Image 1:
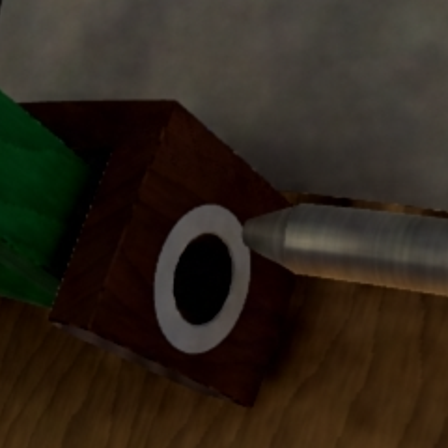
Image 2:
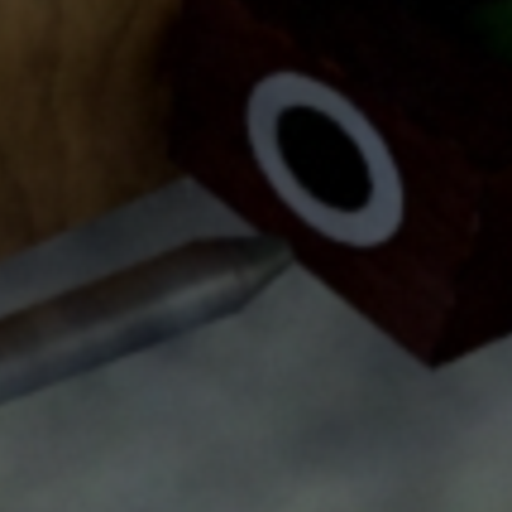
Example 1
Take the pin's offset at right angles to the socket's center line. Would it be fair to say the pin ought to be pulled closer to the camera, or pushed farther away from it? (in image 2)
pulled

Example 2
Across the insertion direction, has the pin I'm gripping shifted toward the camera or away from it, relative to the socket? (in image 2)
It has shifted away from the camera.

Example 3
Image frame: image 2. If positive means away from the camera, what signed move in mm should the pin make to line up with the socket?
-3 mm

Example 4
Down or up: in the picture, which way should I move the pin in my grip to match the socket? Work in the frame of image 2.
up

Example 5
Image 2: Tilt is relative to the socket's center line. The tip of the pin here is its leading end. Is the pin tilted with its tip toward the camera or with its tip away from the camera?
It's tilted 6° with its tip toward the camera.

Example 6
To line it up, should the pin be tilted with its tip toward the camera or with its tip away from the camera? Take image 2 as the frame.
Tilt it 6° with its tip away from the camera.

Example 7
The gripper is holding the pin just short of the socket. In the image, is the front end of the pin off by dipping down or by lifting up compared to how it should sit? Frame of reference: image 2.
down
